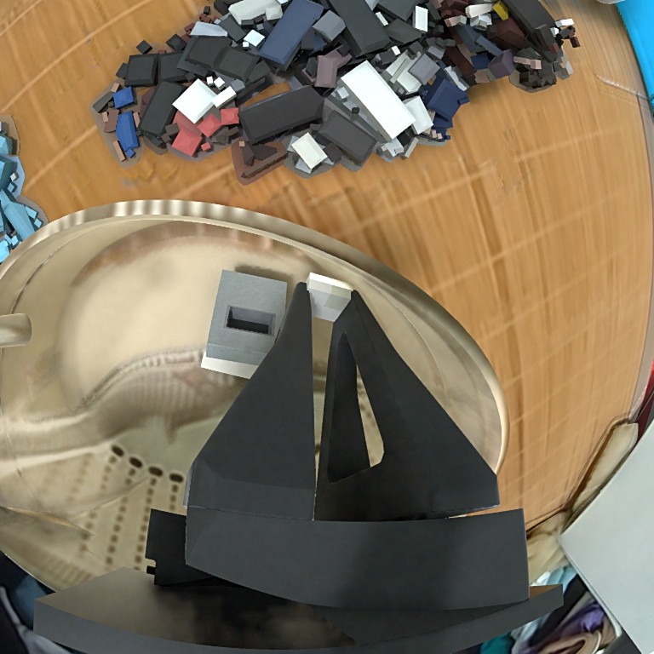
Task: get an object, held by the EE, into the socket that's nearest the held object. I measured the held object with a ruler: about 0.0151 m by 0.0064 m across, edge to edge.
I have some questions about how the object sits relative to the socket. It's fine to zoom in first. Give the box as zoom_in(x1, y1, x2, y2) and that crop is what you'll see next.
zoom_in(180, 280, 370, 470)
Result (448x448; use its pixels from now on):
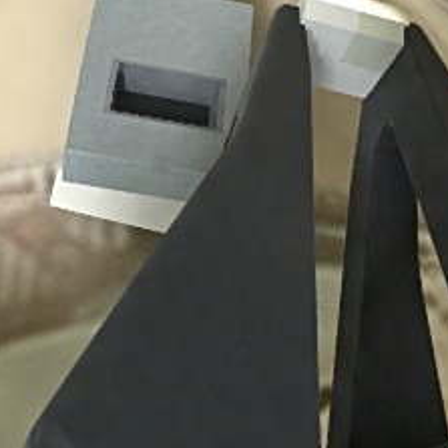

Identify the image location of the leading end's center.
[324, 70]

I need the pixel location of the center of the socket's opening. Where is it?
[166, 95]

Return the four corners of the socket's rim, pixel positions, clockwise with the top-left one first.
[118, 61], [220, 81], [216, 129], [110, 110]

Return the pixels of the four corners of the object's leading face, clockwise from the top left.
[279, 40], [372, 65], [369, 99], [273, 75]

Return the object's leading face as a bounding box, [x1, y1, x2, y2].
[273, 40, 372, 99]

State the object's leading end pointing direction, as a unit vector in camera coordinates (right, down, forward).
[-0.33, 0.46, 0.82]

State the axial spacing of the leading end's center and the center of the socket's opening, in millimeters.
26.2

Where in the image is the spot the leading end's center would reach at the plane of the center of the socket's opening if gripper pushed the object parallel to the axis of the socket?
[276, 149]

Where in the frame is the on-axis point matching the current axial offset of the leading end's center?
[195, 6]

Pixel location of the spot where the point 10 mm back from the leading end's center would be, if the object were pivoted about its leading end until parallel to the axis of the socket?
[347, 32]

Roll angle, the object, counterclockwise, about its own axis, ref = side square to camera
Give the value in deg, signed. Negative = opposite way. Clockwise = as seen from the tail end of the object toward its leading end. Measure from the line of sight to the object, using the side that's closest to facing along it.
21

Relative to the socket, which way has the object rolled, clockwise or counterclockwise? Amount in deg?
4° clockwise

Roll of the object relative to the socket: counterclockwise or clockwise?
clockwise

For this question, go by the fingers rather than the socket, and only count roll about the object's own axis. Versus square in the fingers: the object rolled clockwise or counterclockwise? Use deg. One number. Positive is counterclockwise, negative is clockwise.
-1
